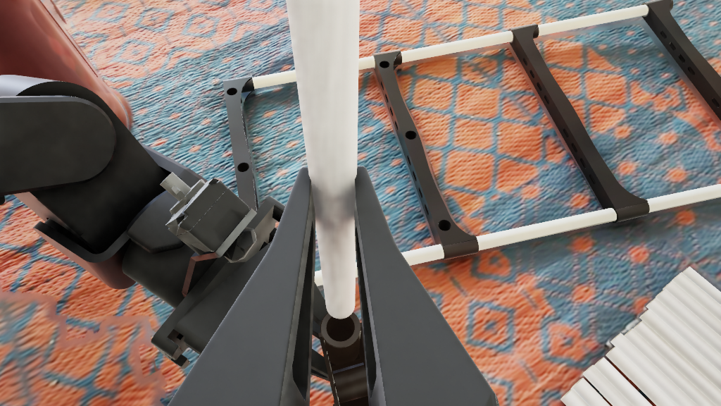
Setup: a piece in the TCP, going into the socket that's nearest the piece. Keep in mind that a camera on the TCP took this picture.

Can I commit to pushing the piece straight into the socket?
Not yet. Shift the piece 0.8 mm to the left and 6.3 mm nearer to the camera. Then slide it straight in.
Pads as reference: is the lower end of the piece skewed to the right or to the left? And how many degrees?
0°
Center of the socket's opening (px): (340, 327)
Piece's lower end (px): (340, 304)
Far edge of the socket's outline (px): (339, 313)
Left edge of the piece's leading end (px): (326, 306)
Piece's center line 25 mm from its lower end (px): (339, 284)
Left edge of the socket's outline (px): (326, 328)
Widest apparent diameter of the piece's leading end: 29 px
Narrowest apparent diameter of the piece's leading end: 28 px
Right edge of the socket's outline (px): (354, 326)
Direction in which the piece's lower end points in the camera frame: [-0.01, 0.52, 0.85]
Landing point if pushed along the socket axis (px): (341, 314)
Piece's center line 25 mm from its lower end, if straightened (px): (339, 283)
